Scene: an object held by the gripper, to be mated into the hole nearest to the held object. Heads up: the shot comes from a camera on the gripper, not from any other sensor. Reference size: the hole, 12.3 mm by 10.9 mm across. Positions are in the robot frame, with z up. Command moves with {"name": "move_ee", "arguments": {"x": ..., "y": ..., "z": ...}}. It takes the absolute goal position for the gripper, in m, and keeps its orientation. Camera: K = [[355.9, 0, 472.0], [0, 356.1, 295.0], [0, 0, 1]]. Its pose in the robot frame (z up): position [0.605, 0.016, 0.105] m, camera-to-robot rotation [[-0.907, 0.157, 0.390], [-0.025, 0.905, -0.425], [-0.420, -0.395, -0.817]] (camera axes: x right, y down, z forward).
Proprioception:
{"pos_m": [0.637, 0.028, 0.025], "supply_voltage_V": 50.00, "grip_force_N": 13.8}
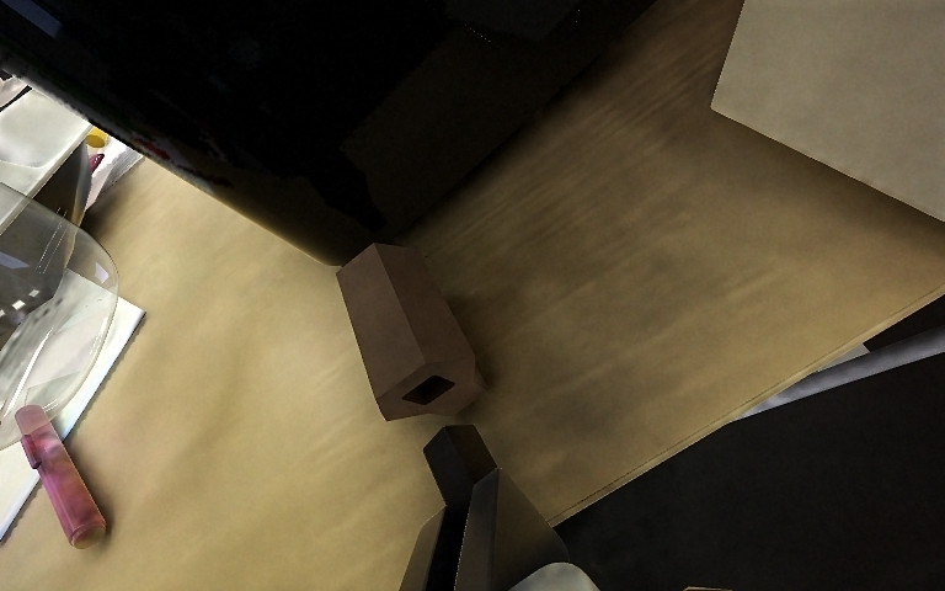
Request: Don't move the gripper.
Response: {"name": "move_ee", "arguments": {"x": 0.637, "y": 0.028, "z": 0.025}}
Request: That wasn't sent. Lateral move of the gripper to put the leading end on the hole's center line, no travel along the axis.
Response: {"name": "move_ee", "arguments": {"x": 0.637, "y": 0.028, "z": 0.025}}
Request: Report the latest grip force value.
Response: 13.8 N
